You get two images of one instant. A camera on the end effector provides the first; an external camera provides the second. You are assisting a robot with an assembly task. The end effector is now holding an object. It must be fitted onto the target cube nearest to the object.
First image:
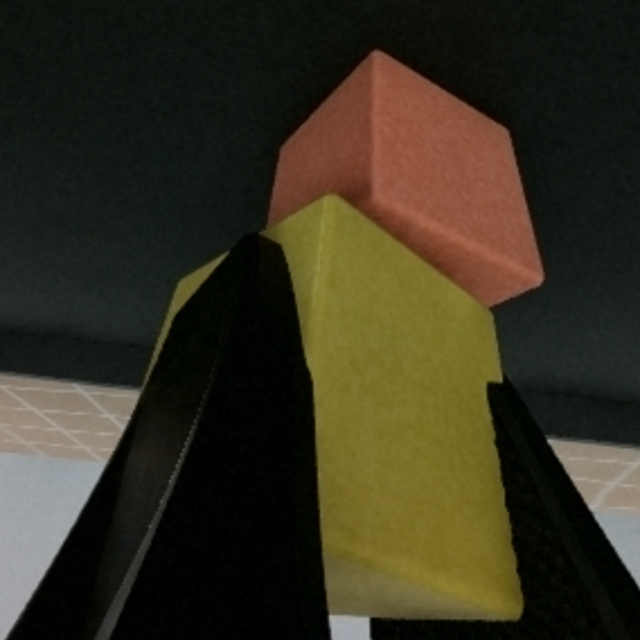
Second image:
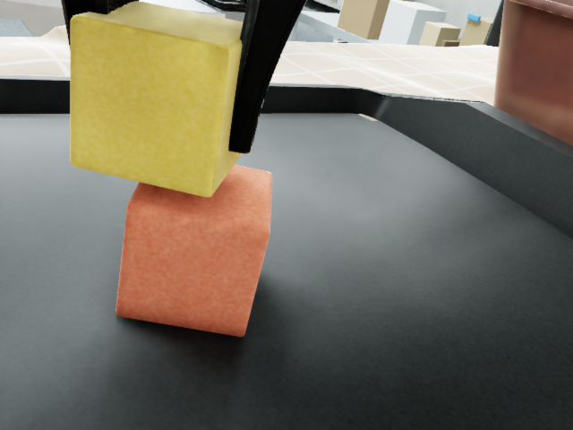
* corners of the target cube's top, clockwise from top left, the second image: (155, 146), (273, 170), (270, 230), (126, 202)
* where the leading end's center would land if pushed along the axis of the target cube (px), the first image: (332, 263)
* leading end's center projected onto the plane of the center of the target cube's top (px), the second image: (163, 176)
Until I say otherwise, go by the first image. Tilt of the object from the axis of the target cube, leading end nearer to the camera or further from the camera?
further
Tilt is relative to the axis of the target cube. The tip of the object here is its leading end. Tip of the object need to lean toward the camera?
Yes
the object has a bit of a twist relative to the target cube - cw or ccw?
cw
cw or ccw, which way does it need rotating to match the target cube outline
ccw
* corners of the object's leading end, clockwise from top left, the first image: (177, 277), (331, 184), (494, 308), (329, 363)
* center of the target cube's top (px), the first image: (391, 287)
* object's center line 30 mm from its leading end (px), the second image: (174, 40)
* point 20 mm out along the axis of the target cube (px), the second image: (220, 113)
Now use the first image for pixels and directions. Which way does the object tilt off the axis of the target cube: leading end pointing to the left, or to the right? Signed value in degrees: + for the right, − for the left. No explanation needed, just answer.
1
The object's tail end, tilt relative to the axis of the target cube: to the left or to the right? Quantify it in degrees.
left, 1°
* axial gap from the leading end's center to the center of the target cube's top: 5 mm
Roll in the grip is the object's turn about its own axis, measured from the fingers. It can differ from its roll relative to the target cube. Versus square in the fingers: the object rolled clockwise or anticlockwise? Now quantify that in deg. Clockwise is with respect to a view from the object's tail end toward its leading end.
clockwise, 9°
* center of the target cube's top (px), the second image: (208, 184)
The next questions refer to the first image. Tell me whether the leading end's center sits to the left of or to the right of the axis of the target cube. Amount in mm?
left, 10 mm
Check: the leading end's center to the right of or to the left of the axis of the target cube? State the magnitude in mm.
left, 10 mm
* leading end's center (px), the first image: (330, 292)
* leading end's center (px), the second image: (165, 159)
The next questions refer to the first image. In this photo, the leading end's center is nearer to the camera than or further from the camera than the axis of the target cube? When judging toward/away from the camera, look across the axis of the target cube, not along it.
nearer
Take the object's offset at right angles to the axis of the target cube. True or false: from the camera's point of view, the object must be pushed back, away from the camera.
True
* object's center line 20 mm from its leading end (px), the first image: (316, 435)
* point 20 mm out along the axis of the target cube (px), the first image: (393, 418)
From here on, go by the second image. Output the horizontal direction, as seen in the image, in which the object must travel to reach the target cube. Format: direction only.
right
